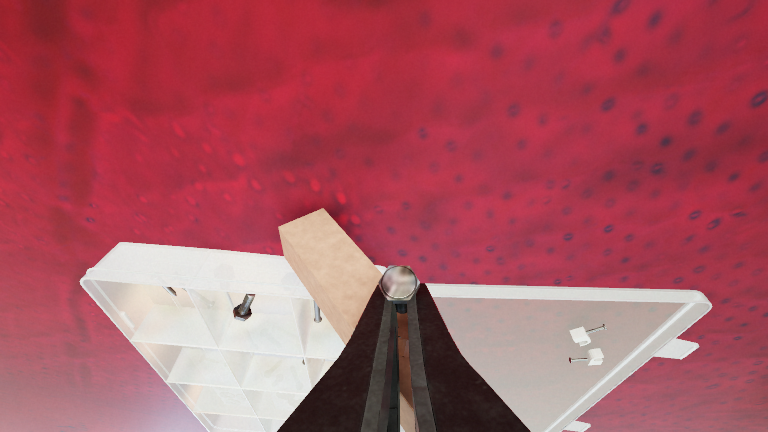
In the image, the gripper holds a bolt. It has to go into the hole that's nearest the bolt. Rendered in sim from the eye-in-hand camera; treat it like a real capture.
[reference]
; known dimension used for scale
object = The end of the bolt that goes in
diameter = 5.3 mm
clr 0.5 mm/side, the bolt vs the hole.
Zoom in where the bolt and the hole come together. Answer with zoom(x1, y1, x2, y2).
zoom(320, 220, 500, 400)
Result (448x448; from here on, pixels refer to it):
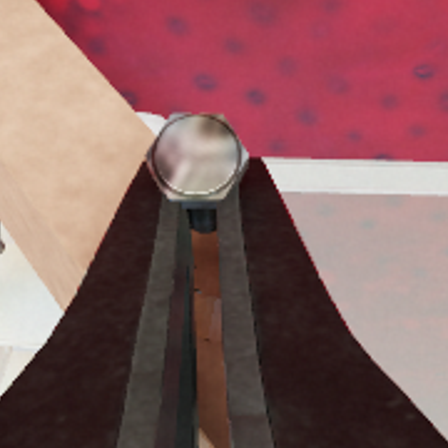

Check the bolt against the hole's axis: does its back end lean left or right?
Left

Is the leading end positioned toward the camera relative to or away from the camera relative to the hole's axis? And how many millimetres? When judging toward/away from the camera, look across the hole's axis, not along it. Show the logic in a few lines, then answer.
Leading end at [205, 216], hole at [211, 318]
Gap along the axis ≈ 14.9 mm
Pushed straight in, it lands at [195, 276]
Its miss has a component of 38.1 px away from the camera
Scale that way ≈ 6.89 px/mm
Offset = 38.1 / 6.89 = 5.5 mm
Answer: Away, 5.5 mm

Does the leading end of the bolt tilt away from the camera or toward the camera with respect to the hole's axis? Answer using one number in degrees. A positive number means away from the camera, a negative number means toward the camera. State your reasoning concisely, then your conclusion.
Leading end at [205, 216]
20 mm back along its center line: [196, 154]
If it were straight, that would be at [221, 115]
The difference has a component of 39.2 px toward the camera
At about 7.35 px/mm, that's 39.2 / 7.35 = 5.3 mm
Its back end leans asin(5.3 / 20) = 15° that way, so its leading end points away from the camera
Answer: +15
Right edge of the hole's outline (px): [235, 324]
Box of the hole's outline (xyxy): [188, 296, 234, 341]
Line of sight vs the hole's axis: 27°
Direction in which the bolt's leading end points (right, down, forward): [0.09, 0.54, 0.84]
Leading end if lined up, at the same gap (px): [223, 260]
